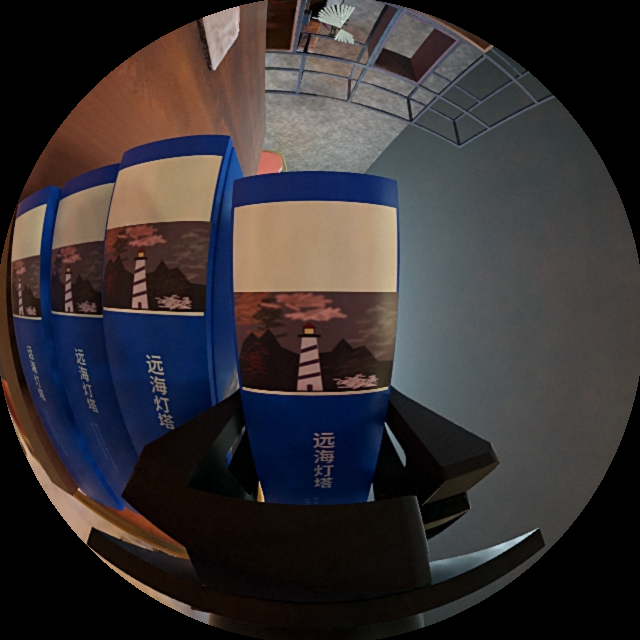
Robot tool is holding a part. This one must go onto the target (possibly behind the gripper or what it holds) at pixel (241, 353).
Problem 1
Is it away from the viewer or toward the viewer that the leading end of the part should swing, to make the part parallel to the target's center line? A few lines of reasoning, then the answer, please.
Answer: If it were straight, the part would be seen about 92° from end-on
It's seen about 81° from end-on
Its back end leans 92 - 81 = 11° toward the viewer, so its leading end points away from the viewer
Answer: toward

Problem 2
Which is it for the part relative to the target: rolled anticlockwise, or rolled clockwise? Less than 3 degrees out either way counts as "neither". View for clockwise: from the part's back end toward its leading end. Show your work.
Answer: Across its leading end, its midline runs from [275, 228] to [289, 480]
Matched to the target, that would run from [276, 228] to [289, 481]
So it's rolled about 1° anticlockwise
Answer: neither

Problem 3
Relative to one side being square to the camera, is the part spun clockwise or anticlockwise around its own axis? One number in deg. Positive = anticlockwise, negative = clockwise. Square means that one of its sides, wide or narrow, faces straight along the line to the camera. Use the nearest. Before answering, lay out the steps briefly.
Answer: Across its leading end, its midline runs from [275, 228] to [289, 480]
Square to the camera, that would run from [286, 255] to [283, 518]
So it's rolled about 29° anticlockwise
Answer: +29

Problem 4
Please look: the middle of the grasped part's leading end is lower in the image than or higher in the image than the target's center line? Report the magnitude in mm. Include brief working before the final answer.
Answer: Leading end at [280, 387], target at [241, 353]
Gap along the axis ≈ 28.3 mm
Pushed straight on, it lands at [240, 385]
Its miss has a component of 32.0 px toward the bottom of the picture
Scale that way ≈ 1.42 px/mm
Offset = 32.0 / 1.42 = 22.5 mm
Answer: lower, 22.5 mm

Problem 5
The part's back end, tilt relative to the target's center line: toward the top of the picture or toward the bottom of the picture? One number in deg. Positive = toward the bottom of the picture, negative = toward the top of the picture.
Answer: -1

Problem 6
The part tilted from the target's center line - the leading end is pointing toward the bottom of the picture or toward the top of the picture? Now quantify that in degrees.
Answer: down, 1 degree

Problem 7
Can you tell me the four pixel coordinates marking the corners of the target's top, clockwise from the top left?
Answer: [230, 134], [260, 224], [254, 415], [243, 534]

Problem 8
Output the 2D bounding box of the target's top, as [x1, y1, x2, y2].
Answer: [230, 134, 260, 534]

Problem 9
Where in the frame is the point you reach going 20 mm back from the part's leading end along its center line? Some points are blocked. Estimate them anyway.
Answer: [308, 387]

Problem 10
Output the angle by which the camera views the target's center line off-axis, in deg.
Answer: 81 degrees

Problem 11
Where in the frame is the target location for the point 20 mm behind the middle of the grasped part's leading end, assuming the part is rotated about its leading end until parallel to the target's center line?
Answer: [308, 387]
